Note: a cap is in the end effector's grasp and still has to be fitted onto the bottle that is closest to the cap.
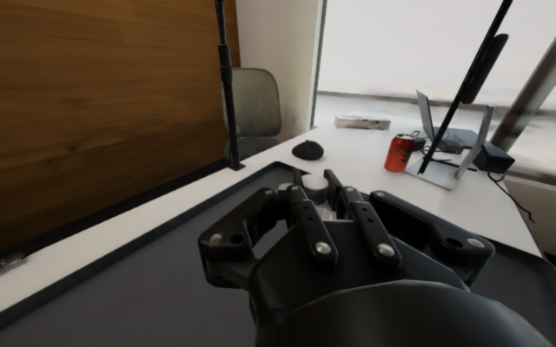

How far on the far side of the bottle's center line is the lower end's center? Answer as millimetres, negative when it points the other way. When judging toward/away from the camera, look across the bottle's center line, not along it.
+11.8
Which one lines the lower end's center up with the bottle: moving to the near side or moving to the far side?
Near side
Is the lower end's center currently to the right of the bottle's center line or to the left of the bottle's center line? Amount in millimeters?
10.2 mm left
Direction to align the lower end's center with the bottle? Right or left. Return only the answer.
Right
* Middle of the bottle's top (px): (320, 215)
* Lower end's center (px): (311, 196)
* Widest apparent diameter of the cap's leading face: 31 px
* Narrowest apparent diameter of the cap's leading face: 18 px
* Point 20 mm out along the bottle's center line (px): (323, 197)
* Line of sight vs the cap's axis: 53°
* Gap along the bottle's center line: 10.3 mm
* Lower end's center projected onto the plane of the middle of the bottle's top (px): (310, 204)
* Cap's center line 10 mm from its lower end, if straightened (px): (312, 187)
